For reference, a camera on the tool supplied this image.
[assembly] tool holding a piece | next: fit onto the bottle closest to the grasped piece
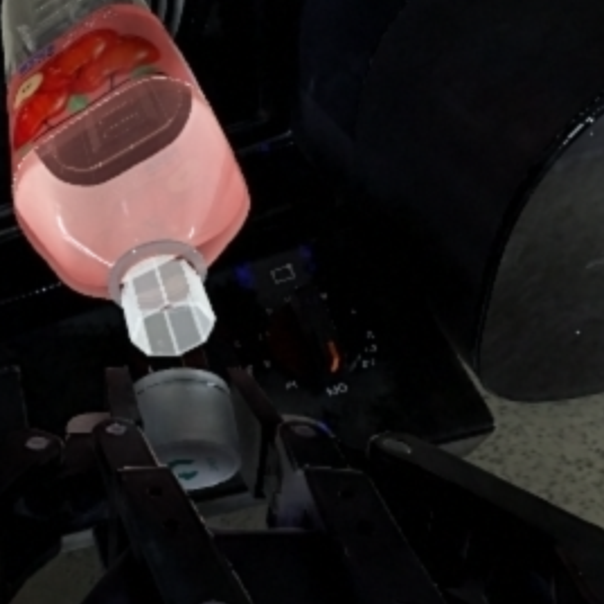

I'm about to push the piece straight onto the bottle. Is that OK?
No. Tilt the piece's rear end 6° right, pivoting on its leading end. Move the piece 4 mm right and 14 mm towards the camera. Then slide it straight on.
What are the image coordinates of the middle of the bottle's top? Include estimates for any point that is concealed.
[172, 330]
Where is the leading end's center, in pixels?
[177, 397]
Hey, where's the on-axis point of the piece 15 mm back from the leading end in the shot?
[183, 441]
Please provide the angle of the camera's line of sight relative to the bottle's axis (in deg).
52
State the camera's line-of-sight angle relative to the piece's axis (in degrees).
58
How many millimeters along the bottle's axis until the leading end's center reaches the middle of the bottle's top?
14 mm
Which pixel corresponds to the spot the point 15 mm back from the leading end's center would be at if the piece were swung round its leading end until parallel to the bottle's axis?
[189, 441]
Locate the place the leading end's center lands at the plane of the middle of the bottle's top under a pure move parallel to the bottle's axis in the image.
[166, 360]
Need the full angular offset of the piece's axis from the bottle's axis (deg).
6
